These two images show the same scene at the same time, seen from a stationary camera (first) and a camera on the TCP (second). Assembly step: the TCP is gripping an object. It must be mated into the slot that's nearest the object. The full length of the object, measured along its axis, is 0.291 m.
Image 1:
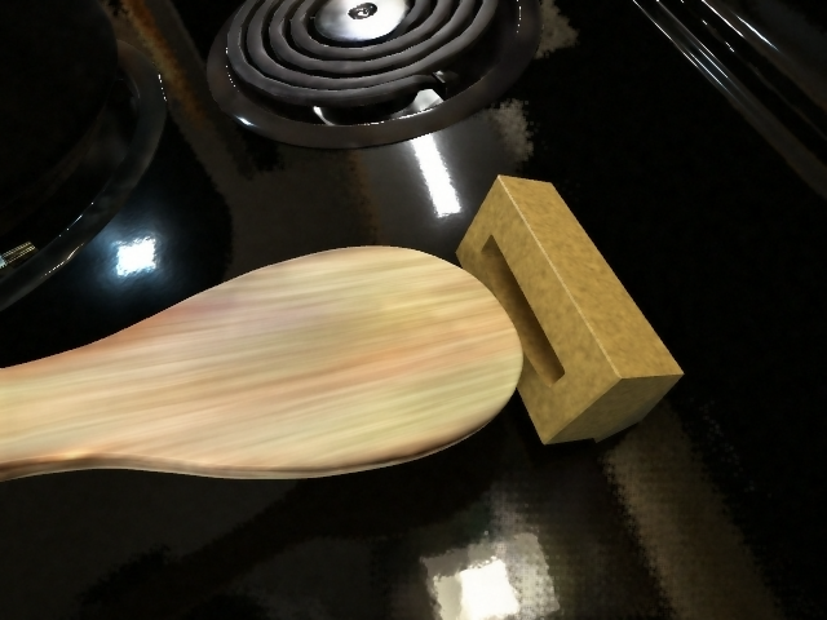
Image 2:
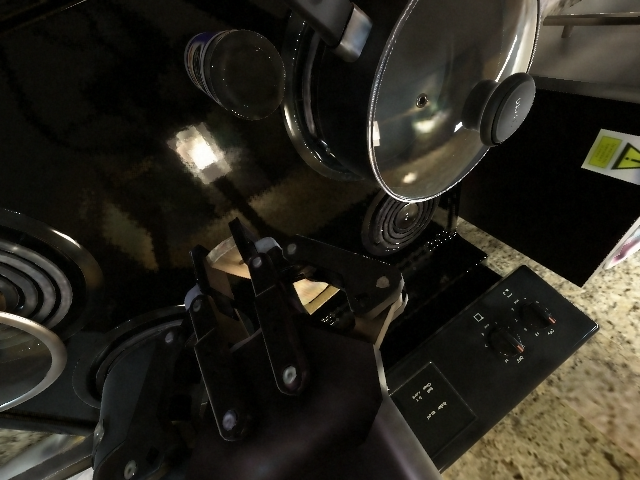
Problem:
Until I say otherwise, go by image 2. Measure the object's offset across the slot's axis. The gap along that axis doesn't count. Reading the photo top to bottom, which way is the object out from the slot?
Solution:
Toward the bottom
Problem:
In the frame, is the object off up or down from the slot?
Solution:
down
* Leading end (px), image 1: (504, 317)
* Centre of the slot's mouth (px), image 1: (515, 307)
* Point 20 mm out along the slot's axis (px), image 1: (456, 307)
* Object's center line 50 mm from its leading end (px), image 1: (328, 352)
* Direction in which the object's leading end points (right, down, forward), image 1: [0.89, -0.16, 0.43]
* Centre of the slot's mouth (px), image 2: (319, 291)
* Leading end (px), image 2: (317, 293)
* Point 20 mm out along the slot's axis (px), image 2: (318, 289)
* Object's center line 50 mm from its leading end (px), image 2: (310, 290)
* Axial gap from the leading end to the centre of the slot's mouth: 8 mm
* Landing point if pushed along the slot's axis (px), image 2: (317, 294)
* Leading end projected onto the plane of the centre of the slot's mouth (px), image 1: (526, 317)
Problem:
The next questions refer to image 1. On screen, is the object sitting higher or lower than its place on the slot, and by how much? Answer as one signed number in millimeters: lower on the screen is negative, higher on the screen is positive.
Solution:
-3 mm
